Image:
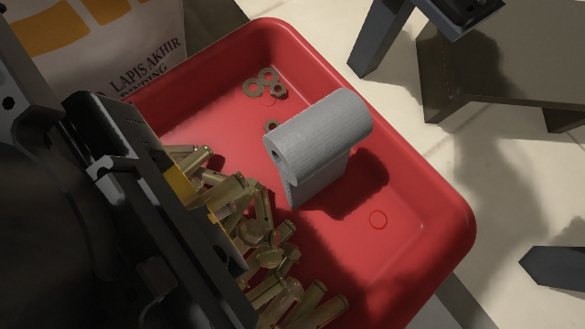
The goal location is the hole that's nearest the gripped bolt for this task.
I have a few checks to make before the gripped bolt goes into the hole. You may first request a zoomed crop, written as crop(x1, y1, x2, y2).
crop(210, 100, 330, 220)
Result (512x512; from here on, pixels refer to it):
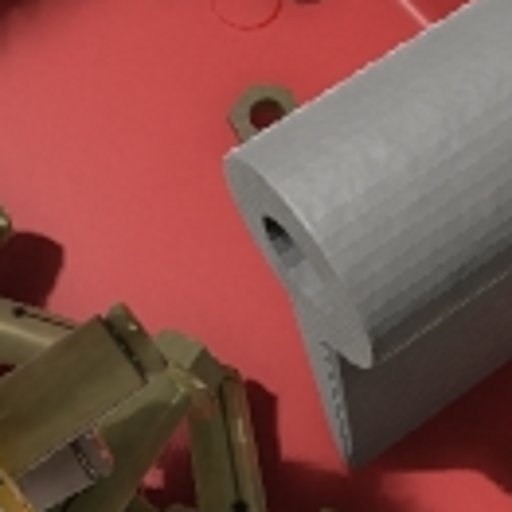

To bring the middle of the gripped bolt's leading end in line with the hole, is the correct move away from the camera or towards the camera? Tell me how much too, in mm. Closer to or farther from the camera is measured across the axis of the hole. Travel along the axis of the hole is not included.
Unclear from this view: somewhere between 7.0 mm towards and 4.0 mm away. I'd look again from closer, or from another side.

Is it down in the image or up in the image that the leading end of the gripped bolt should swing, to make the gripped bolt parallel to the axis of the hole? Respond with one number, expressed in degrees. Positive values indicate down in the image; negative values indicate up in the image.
+1
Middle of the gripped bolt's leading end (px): (146, 333)
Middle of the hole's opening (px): (296, 264)
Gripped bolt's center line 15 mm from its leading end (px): (45, 402)
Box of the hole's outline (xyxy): [262, 215, 331, 312]
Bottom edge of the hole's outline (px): (329, 313)
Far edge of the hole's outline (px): (286, 269)
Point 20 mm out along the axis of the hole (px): (164, 351)
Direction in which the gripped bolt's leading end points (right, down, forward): [0.80, -0.57, 0.21]
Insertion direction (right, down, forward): [0.80, -0.55, 0.23]

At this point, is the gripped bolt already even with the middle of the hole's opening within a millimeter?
No
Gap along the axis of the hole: 20.4 mm
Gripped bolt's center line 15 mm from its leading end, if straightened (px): (44, 400)
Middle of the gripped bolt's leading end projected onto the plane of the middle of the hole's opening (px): (277, 247)
